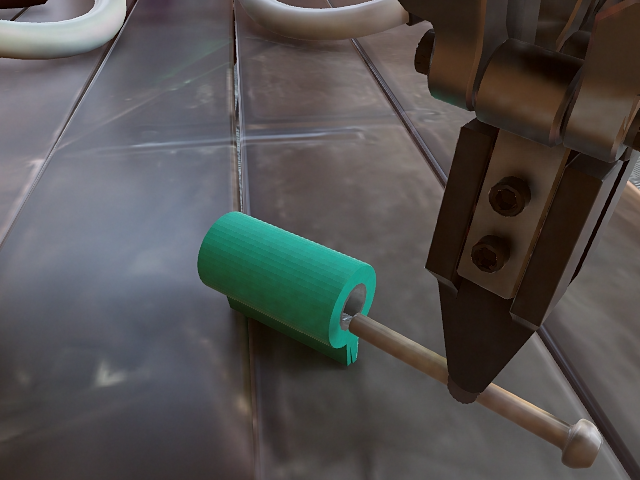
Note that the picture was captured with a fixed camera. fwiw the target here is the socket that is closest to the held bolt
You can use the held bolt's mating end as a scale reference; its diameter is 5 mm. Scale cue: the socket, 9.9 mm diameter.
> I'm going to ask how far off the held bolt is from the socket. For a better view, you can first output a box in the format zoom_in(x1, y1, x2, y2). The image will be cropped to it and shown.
zoom_in(280, 220, 500, 440)
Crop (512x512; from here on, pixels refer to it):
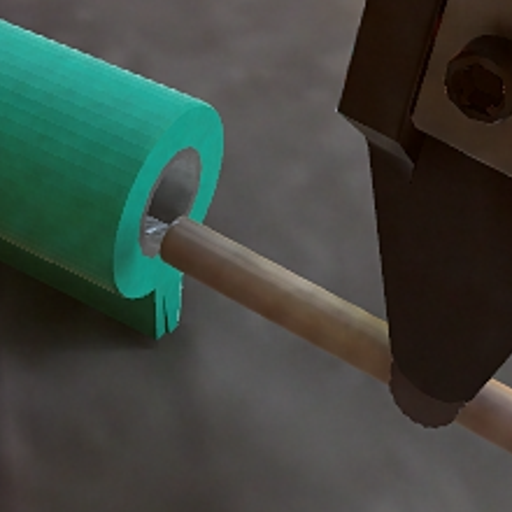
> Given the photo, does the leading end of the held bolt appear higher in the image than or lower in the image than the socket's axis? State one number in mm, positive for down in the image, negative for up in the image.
3.1
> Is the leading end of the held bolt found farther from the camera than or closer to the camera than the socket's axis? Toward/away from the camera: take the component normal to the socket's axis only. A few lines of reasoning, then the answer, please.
Leading end at (171, 237), socket at (170, 202)
Gap along the axis ≈ 3.8 mm
Pushed straight in, it lands at (138, 222)
Its miss has a component of 21.5 px closer to the camera
Scale that way ≈ 3.87 px/mm
Offset = 21.5 / 3.87 = 5.6 mm
So: Closer
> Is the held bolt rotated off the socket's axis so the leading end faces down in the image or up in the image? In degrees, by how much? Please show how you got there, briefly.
Leading end at (171, 237)
30 mm back along its center line: (457, 391)
If it were straight, that would be at (465, 372)
The difference has a component of 21.1 px down in the image
At about 11.57 px/mm, that's 21.1 / 11.57 = 1.8 mm
Its tail end leans asin(1.8 / 30) = 3° that way, so its leading end points up in the image
So: Up, 3 deg
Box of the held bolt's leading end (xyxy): [156, 214, 185, 260]
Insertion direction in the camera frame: [-0.82, -0.33, 0.46]
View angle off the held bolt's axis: 70 deg
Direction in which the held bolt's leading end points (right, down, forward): [-0.81, -0.39, 0.45]
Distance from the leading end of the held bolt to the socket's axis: 6.4 mm
